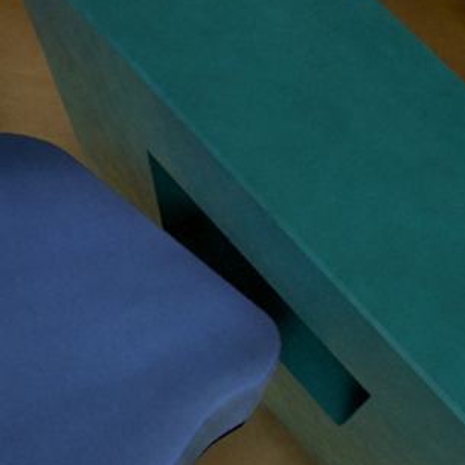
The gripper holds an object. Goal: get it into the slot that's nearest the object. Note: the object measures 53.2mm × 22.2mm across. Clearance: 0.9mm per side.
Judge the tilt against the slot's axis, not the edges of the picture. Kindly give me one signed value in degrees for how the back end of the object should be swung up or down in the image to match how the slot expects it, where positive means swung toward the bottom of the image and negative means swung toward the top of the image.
-5.0°
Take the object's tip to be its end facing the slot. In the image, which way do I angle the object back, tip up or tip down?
Tip down
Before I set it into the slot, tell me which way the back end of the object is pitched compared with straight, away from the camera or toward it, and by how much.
Toward the camera by 9.2°
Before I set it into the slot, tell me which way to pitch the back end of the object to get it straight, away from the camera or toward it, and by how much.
Away from the camera by 9.2°
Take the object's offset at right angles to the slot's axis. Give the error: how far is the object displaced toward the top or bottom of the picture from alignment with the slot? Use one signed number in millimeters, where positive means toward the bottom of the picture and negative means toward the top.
-11 mm
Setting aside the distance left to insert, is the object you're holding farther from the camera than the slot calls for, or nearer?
Farther
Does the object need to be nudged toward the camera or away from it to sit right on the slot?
Toward it
